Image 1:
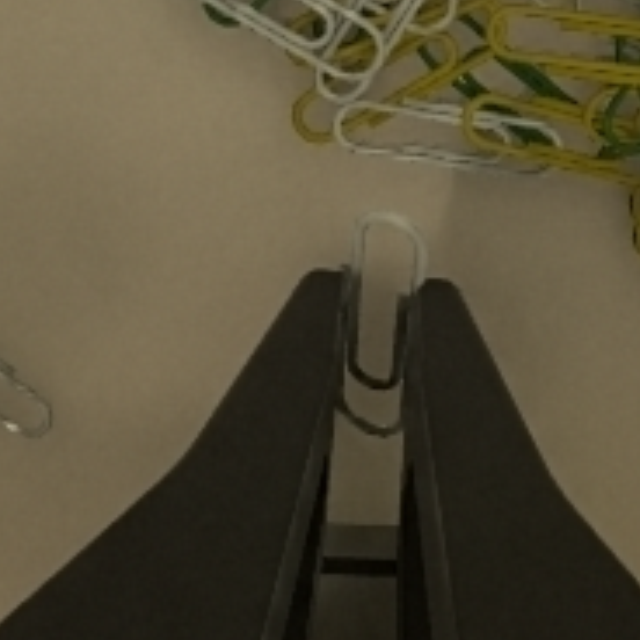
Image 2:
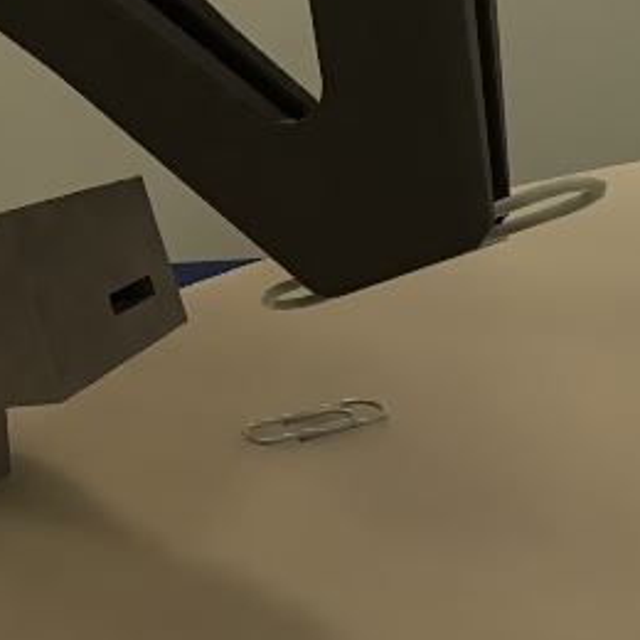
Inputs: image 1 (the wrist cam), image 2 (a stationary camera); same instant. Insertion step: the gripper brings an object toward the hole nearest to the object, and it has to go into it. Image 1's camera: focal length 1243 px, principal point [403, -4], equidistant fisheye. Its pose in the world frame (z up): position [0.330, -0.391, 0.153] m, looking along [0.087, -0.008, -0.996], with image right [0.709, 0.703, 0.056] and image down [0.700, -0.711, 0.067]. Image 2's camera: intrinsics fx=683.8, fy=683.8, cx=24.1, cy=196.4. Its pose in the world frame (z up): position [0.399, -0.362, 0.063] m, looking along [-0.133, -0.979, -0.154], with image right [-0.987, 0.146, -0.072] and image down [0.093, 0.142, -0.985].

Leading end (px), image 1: [368, 432]
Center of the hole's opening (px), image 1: [352, 566]
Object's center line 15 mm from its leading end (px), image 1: [376, 328]
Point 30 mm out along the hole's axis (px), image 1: [368, 340]
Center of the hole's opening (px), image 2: [133, 294]
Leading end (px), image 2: [265, 306]
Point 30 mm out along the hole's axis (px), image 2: [405, 240]
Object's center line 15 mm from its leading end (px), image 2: [415, 252]
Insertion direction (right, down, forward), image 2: [-0.71, 0.26, 0.66]
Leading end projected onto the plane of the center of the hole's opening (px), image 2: [138, 326]
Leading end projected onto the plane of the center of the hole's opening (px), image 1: [360, 541]
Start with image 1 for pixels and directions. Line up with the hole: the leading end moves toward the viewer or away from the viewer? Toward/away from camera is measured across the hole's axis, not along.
Toward
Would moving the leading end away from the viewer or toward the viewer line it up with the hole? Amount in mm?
3.7 mm toward
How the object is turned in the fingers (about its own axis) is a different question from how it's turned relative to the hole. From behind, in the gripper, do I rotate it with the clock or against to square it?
against
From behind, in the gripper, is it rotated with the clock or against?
with
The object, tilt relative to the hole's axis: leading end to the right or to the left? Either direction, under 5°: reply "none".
none
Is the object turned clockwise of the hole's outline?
Yes.
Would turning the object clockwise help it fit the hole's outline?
No.
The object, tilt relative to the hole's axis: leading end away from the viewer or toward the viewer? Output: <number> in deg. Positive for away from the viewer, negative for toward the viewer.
10
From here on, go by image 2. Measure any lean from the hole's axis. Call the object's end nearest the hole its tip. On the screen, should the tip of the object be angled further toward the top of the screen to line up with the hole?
Yes
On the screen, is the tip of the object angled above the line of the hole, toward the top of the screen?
No
